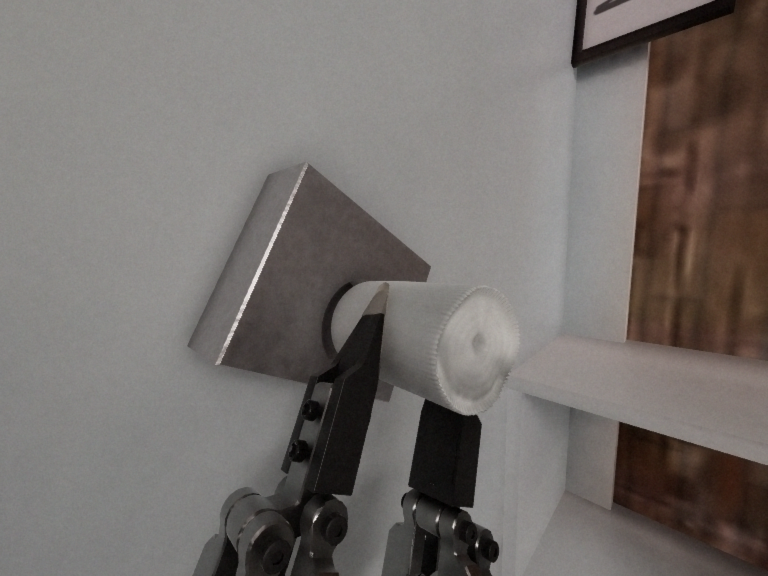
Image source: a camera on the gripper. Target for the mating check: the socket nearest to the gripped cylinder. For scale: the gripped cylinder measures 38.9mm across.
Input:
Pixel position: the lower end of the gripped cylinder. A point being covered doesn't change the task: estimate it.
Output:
(367, 324)
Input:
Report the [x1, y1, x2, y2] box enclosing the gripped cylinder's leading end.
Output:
[329, 282, 401, 366]
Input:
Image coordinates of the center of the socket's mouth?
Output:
(358, 324)
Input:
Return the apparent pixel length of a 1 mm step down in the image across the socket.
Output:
2.2
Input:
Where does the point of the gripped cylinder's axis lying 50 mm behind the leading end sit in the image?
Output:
(449, 342)
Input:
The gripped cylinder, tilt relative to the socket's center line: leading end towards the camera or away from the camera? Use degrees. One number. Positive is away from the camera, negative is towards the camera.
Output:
13
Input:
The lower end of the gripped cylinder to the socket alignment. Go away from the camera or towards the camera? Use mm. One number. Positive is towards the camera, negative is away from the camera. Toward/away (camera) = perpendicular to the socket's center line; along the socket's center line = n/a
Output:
0.8
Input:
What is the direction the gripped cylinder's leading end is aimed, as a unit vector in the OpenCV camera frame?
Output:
[-0.56, -0.02, 0.83]
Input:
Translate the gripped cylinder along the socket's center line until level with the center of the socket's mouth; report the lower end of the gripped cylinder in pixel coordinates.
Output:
(360, 322)
